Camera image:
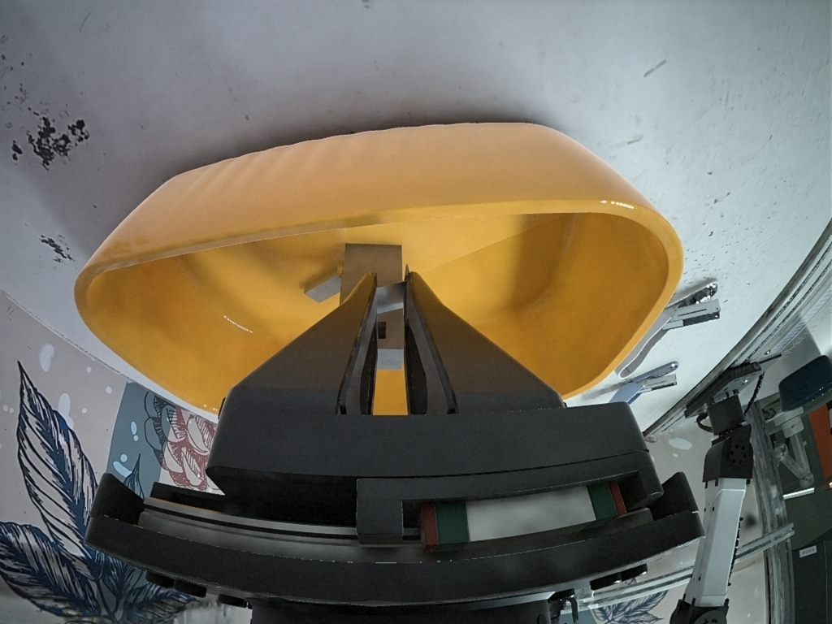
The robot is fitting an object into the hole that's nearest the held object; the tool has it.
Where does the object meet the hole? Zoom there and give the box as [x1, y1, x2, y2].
[320, 210, 450, 340]
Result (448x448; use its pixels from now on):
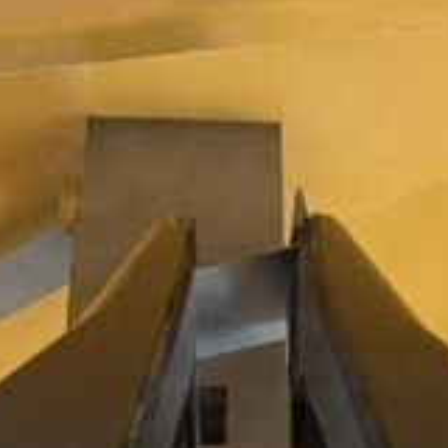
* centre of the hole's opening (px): (165, 413)
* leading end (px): (239, 323)
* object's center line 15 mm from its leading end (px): (241, 273)
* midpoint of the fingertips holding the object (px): (246, 282)
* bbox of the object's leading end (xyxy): [178, 286, 299, 360]
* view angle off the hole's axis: 31°
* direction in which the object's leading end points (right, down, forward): [-0.09, 0.32, 0.94]
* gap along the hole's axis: 13.9 mm
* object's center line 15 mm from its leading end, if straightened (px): (247, 240)
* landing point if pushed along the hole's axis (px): (232, 388)
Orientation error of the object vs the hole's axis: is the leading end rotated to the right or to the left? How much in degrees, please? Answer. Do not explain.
2° right
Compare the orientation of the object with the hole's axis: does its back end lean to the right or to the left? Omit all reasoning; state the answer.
left
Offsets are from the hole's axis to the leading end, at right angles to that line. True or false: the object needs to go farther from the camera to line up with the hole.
False
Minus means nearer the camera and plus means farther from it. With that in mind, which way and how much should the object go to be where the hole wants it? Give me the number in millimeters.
-4.2 mm
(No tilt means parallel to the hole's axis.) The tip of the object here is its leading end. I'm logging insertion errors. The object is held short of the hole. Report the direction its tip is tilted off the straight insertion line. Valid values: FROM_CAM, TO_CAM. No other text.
FROM_CAM
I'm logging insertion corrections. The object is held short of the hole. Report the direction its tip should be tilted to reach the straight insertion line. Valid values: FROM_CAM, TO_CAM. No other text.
TO_CAM
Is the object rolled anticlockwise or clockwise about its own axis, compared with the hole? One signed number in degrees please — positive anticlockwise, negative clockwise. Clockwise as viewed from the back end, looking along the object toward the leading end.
15
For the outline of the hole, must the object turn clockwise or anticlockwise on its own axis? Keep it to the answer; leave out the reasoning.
clockwise
